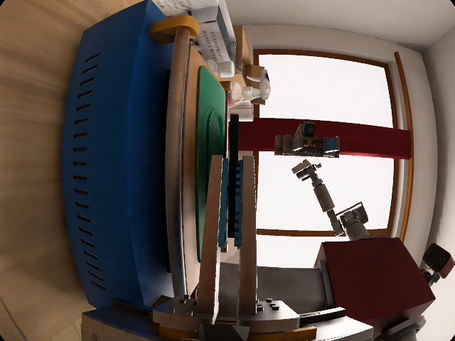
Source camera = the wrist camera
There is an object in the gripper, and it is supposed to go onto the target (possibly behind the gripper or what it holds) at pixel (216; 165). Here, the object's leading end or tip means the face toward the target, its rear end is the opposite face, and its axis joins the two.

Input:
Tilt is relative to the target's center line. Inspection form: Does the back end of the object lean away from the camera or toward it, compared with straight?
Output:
The back end leans 9° away from the camera.

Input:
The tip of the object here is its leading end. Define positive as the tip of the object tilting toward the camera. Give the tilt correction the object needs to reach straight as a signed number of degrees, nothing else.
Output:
-9

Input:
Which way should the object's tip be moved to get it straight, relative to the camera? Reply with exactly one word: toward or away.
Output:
away
